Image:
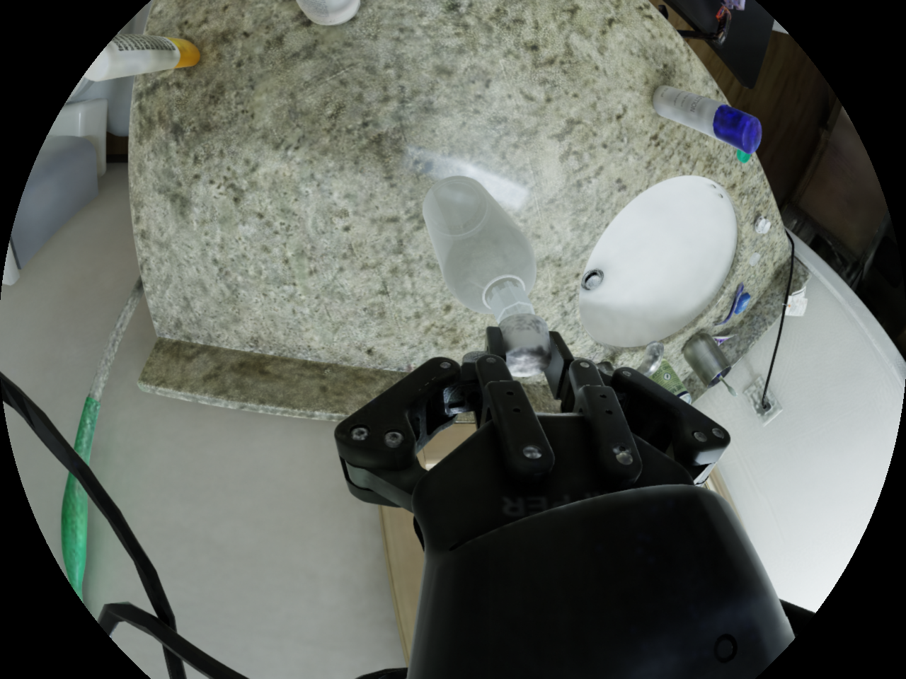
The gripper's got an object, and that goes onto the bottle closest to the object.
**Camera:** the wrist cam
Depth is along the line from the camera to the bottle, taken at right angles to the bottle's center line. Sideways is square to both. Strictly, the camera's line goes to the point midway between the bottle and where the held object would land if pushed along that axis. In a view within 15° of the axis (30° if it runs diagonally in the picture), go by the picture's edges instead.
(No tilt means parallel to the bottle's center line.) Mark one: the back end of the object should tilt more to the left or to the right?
right

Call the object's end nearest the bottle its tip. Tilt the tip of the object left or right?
Left

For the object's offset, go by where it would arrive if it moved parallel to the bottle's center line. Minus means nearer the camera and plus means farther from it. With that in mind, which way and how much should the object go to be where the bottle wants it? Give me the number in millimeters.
-3 mm

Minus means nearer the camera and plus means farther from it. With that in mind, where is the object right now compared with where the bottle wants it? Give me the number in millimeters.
+3 mm

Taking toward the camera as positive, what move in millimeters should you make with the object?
3 mm
